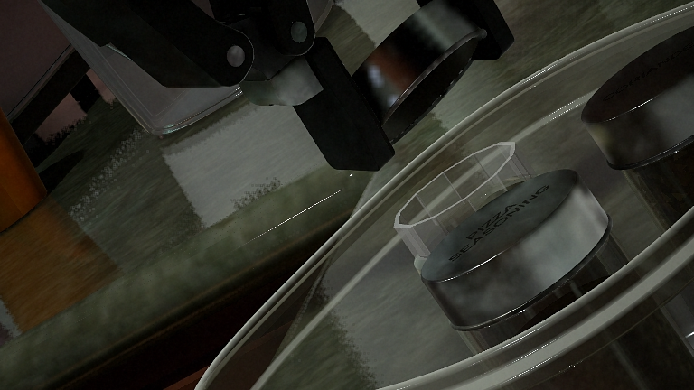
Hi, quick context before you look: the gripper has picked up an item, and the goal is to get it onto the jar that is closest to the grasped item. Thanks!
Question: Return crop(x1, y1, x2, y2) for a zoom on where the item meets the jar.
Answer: crop(260, 0, 640, 380)
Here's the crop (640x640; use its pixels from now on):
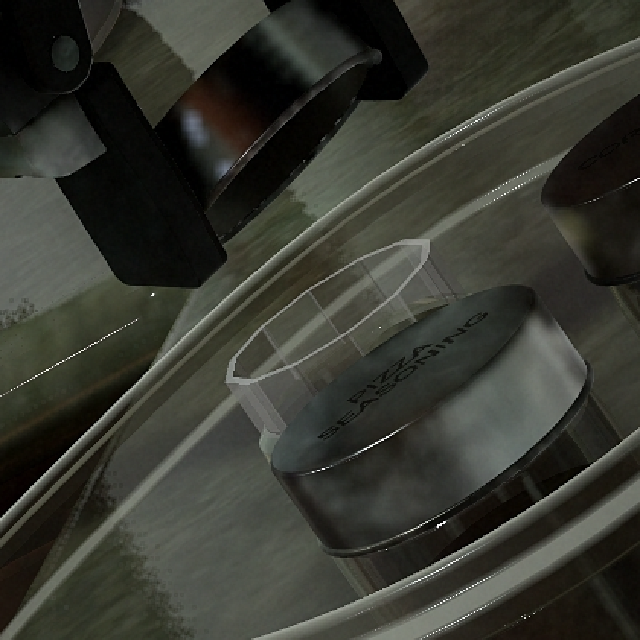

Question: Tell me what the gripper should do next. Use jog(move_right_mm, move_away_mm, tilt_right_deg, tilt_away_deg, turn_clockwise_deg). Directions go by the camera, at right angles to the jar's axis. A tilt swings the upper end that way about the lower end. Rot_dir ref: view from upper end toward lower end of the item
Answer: jog(-7.0, -3.0, 12, -21, 0)

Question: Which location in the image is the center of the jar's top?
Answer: [327, 310]

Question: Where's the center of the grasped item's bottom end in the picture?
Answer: [281, 161]

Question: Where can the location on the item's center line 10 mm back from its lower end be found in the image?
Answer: [233, 116]

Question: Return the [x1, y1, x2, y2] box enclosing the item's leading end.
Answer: [177, 52, 384, 268]

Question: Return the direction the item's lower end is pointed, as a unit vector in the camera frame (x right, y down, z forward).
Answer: [0.71, 0.69, -0.16]

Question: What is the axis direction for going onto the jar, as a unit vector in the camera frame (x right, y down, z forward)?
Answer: [0.56, 0.80, 0.22]

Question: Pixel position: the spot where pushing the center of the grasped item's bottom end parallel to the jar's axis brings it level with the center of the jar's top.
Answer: [362, 280]
